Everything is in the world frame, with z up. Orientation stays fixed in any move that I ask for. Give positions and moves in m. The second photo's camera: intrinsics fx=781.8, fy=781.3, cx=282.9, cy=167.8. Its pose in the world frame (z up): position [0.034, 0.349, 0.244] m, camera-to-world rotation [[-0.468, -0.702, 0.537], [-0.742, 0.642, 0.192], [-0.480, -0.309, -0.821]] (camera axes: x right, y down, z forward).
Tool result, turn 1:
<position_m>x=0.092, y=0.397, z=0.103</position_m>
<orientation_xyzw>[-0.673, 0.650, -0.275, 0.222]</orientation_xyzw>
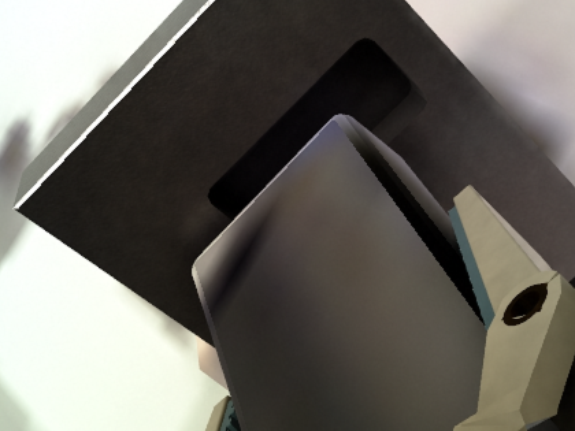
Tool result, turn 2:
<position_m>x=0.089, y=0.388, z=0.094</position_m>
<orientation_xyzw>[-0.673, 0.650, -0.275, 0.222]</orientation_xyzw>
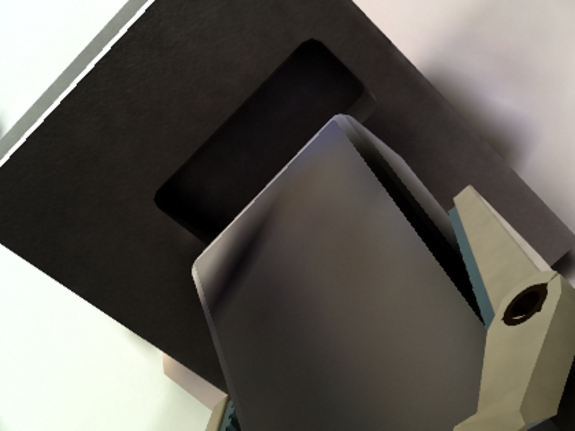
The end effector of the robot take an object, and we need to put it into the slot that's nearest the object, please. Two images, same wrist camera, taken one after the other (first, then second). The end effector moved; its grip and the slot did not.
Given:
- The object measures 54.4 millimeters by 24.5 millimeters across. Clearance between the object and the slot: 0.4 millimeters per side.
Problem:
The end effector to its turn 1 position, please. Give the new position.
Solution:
x=0.092, y=0.397, z=0.103
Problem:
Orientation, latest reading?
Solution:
[-0.673, 0.650, -0.275, 0.222]
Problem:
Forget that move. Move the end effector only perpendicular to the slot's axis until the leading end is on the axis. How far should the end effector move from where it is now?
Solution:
x=0.008, y=-0.005, z=0.013
